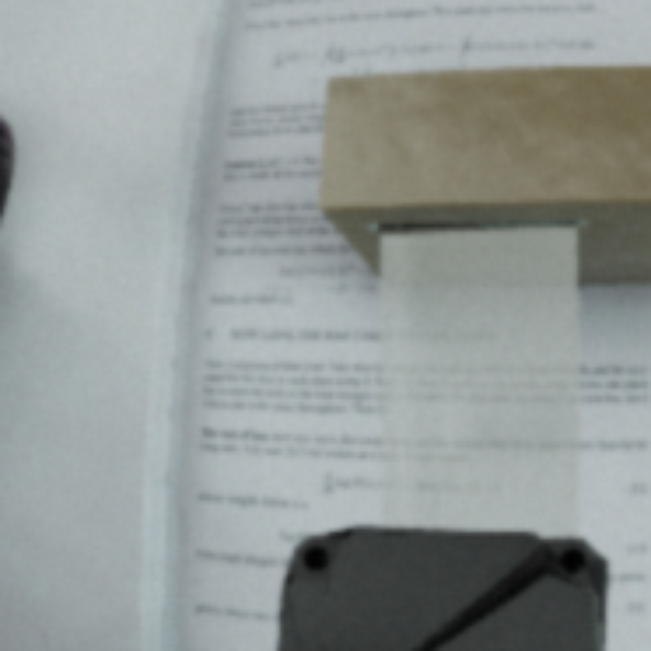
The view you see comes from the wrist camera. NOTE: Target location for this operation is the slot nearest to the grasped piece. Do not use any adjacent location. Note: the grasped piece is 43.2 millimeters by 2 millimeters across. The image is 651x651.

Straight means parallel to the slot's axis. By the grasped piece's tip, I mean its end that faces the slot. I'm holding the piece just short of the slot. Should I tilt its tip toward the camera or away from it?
Away from the camera.
